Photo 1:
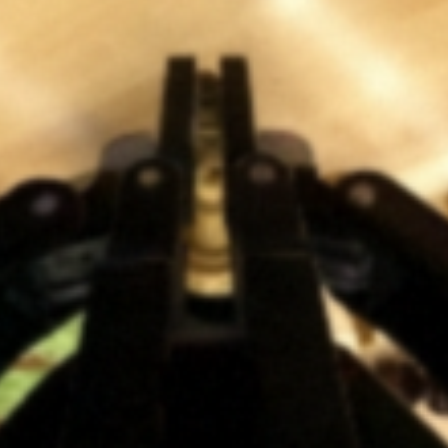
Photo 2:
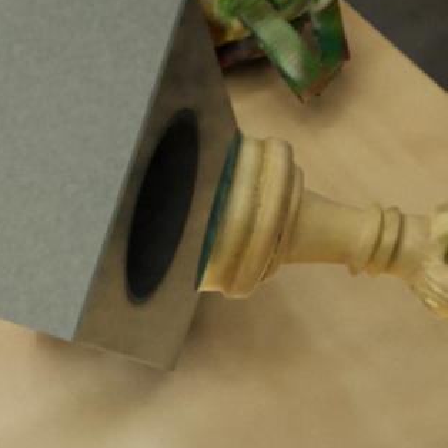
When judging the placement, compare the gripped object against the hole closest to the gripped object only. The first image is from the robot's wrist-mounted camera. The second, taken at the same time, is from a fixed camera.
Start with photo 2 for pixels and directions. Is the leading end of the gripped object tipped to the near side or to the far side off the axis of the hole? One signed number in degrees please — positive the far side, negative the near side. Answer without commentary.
-16

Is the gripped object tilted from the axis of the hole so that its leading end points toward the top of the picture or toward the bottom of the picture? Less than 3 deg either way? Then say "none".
none

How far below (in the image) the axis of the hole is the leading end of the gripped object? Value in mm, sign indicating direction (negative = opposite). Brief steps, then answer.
Leading end at (215, 213), hole at (163, 211)
Gap along the axis ≈ 8.7 mm
Pushed straight in, it lands at (168, 203)
Its miss has a component of 8.6 px toward the top of the picture
Scale that way ≈ 5.69 px/mm
Offset = 8.6 / 5.69 = 1.5 mm
So: -1.5
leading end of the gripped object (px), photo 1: (215, 257)
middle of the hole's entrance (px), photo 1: (216, 271)
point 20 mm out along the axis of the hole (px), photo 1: (229, 237)
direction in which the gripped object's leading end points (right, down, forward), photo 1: [-0.01, 0.84, 0.54]
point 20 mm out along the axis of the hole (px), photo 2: (276, 235)
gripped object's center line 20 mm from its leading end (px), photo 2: (333, 234)
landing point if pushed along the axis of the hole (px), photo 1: (210, 271)
